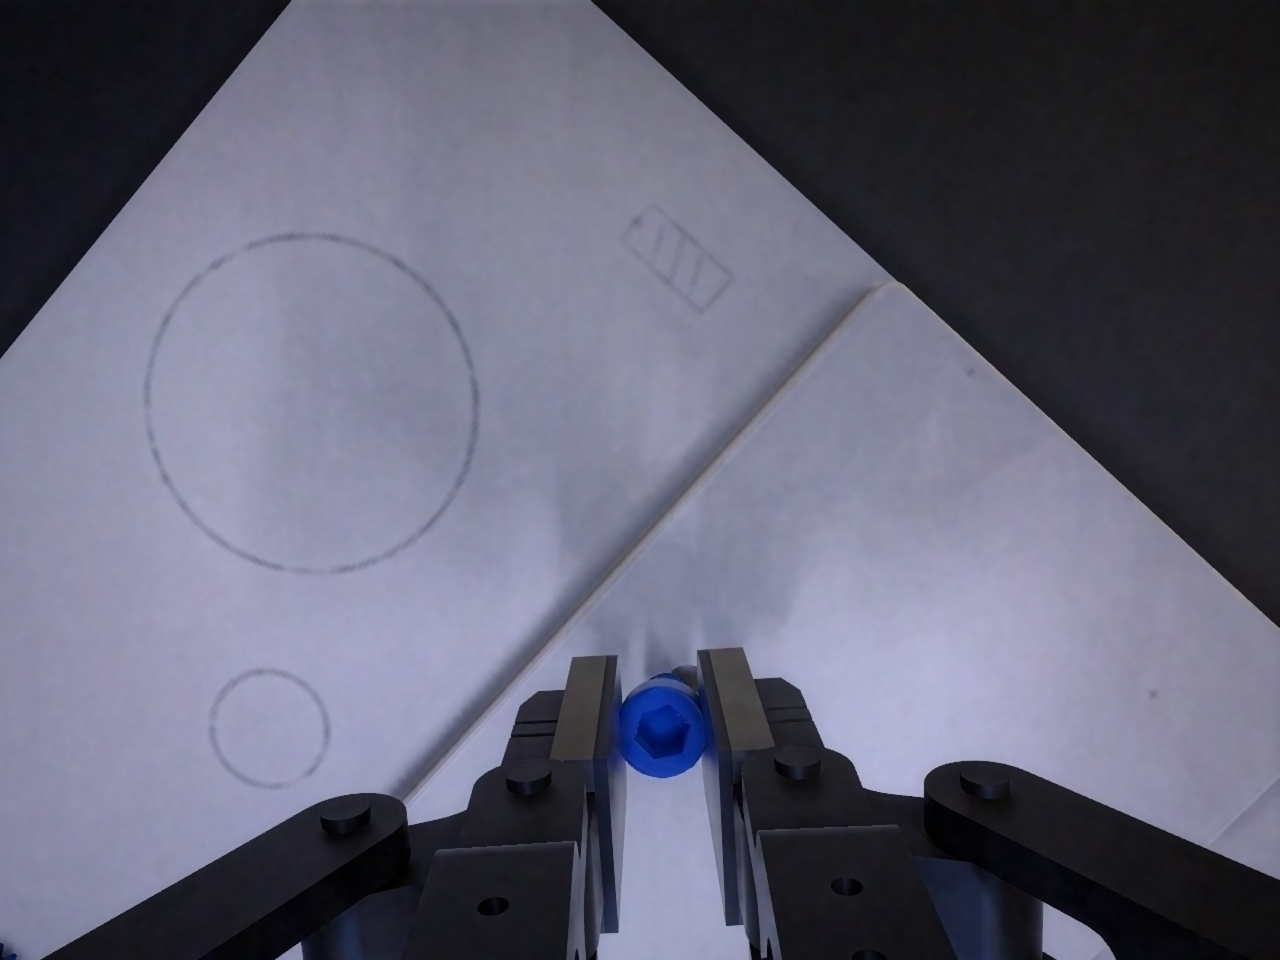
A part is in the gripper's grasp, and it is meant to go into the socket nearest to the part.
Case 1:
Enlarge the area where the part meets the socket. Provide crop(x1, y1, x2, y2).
crop(590, 610, 760, 780)
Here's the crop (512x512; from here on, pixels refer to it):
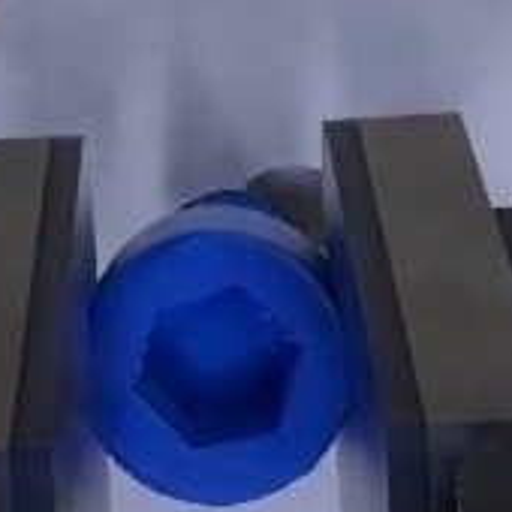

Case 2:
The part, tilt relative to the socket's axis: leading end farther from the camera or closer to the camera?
farther

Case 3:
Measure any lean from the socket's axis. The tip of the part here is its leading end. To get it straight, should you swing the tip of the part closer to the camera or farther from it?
closer

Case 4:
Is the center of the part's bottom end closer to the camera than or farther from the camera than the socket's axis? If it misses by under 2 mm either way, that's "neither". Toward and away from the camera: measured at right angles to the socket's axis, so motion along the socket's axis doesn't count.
neither
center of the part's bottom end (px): (230, 263)
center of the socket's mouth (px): (296, 244)
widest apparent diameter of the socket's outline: 157 px
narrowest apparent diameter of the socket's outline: 152 px
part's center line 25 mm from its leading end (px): (215, 357)
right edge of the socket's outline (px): (375, 250)
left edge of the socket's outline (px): (217, 238)
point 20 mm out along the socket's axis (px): (292, 356)
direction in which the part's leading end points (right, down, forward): [0.05, 0.03, 1.00]
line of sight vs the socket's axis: 16 degrees
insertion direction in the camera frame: [0.05, -0.09, 0.99]
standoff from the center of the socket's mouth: 6 mm
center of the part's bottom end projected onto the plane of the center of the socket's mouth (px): (233, 234)
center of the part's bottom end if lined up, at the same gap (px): (295, 273)
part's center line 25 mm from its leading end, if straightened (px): (214, 416)
